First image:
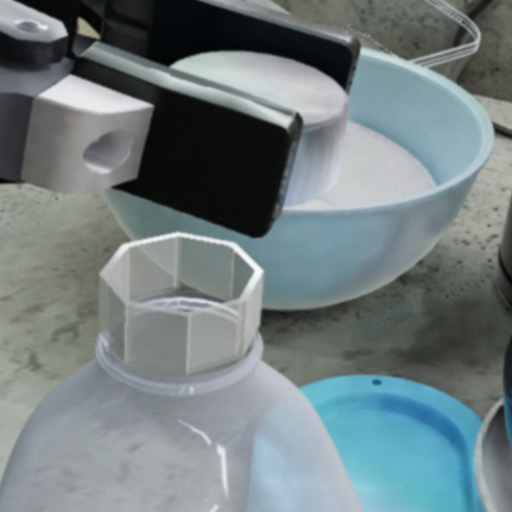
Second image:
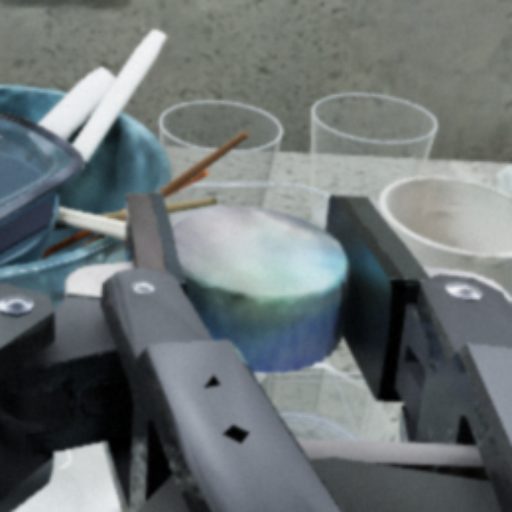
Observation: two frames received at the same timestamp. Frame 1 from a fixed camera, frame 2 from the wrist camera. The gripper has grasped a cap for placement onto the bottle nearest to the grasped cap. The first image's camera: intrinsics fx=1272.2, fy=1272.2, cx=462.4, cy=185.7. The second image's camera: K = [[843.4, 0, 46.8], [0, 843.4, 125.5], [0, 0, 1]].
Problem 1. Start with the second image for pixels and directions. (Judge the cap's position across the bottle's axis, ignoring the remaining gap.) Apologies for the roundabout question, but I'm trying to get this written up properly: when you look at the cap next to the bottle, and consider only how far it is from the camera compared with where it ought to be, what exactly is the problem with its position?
It's too far from the camera

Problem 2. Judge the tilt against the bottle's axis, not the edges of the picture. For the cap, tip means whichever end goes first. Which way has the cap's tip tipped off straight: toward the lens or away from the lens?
Toward the lens, by 3°.

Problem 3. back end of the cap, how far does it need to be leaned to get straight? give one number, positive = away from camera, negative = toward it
-3°

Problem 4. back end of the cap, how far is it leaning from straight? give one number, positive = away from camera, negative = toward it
+3°

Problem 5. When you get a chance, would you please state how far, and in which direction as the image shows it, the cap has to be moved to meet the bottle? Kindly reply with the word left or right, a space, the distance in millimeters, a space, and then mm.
right 14.5 mm
